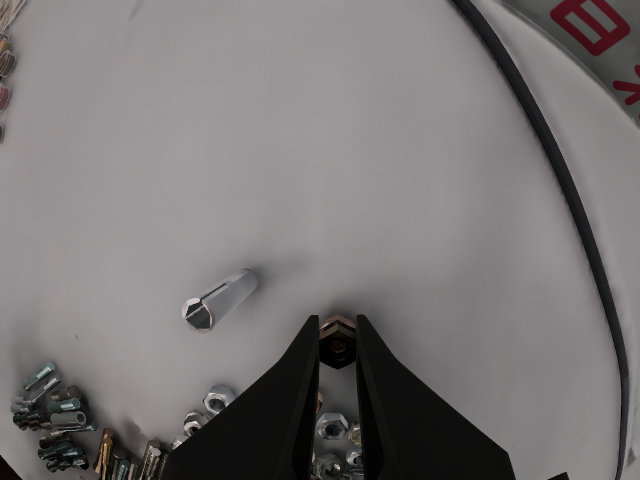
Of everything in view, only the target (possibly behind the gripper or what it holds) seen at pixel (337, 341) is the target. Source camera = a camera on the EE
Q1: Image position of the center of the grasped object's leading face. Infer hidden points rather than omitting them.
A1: (337,343)
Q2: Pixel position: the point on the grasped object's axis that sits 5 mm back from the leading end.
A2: (337,348)
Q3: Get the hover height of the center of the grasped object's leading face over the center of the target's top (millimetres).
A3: 1.3 mm
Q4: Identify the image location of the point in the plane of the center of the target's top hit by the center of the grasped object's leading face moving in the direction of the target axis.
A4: (337,342)
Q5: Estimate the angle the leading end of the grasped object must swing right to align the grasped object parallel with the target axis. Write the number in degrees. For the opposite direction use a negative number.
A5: 0
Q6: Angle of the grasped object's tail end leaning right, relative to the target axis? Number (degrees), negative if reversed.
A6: 0
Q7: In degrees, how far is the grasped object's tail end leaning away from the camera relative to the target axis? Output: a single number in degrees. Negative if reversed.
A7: 0
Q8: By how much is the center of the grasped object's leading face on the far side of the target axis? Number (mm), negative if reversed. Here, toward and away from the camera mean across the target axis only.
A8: 0.4
